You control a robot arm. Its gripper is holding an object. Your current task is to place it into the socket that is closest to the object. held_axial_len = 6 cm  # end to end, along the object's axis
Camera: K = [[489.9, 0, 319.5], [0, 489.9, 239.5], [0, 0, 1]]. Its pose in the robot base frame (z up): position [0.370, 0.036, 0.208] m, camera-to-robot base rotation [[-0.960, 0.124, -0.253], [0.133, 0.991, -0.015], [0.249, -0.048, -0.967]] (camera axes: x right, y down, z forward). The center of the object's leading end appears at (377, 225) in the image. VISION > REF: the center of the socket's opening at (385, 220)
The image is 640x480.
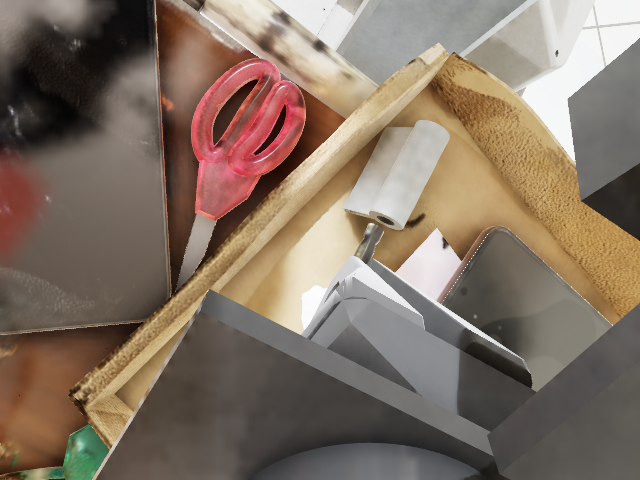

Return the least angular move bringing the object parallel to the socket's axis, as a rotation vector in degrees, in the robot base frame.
[-1, 1, -1]
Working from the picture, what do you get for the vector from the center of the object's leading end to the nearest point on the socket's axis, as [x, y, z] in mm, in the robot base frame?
[-1.9, 1.4, -1.3]
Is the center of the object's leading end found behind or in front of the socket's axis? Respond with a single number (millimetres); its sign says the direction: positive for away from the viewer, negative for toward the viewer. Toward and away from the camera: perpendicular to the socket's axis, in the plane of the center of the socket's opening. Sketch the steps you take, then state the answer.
Leading end at (377, 225), socket at (385, 220)
Gap along the axis ≈ 3.9 mm
Pushed straight in, it lands at (381, 217)
Its miss has a component of 1.3 px toward the viewer
Scale that way ≈ 0.68 px/mm
Offset = 1.3 / 0.68 = 1.9 mm
Answer: -1.9
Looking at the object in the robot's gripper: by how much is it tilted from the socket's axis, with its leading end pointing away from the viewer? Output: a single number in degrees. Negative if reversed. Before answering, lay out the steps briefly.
If it were straight, the object would be seen about 76° from end-on
It's seen about 75° from end-on
Its rear end leans 76 - 75 = 1° toward the viewer, so its leading end points away from the viewer
Answer: +1
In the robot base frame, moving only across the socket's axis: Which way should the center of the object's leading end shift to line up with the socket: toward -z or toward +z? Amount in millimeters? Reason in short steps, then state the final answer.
Move to the right ≈ 1.9 mm, along [-0.76, 0.58, 0.29]
Move away from the viewer ≈ 2.0 mm, along [-0.23, 0.17, -0.96]
z: 1.9 × 0.29 + 2.0 × -0.96 = -1.4 mm
Answer: -z, 1.4 mm
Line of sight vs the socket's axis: 75°
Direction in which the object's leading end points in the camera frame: [0.46, -0.87, 0.18]
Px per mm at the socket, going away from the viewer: 0.7
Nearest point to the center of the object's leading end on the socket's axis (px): (381, 229)
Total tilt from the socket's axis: 1°
